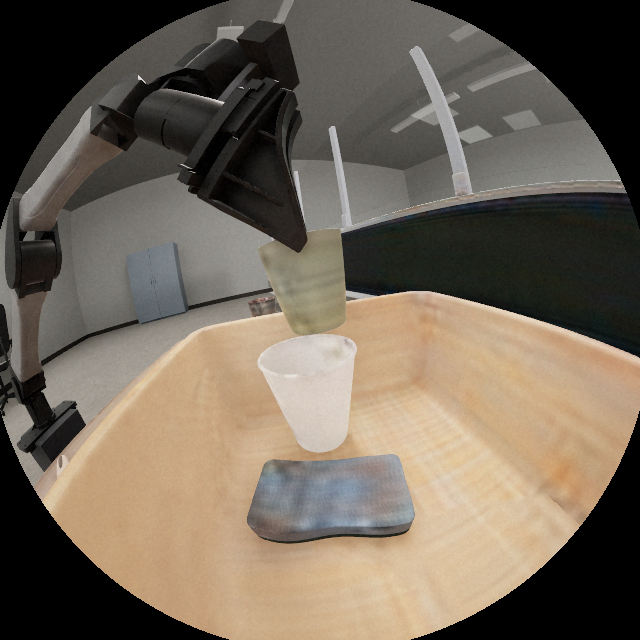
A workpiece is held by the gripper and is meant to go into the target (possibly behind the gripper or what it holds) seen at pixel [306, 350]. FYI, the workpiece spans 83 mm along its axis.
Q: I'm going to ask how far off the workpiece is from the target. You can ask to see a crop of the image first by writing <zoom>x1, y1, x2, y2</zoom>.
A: <zoom>220, 240, 390, 410</zoom>
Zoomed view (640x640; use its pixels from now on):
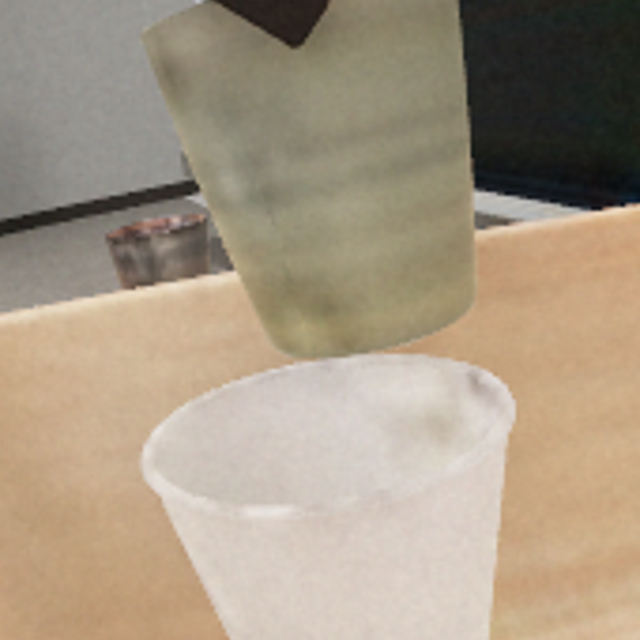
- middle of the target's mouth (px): (325,417)
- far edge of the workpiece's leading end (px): (367,298)
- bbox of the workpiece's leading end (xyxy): [274, 289, 476, 363]
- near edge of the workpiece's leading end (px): (383,354)
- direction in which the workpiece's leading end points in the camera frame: [0.22, 0.94, 0.25]
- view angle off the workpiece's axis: 74°
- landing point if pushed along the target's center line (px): (382,376)

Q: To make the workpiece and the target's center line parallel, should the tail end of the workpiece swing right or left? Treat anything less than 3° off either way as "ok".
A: right

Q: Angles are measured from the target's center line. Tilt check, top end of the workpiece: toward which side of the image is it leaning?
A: Left

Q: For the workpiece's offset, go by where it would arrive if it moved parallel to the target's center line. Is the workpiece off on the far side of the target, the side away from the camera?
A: Yes

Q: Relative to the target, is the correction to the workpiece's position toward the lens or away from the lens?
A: Toward the lens

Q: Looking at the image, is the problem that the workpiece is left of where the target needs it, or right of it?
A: It's right of it.
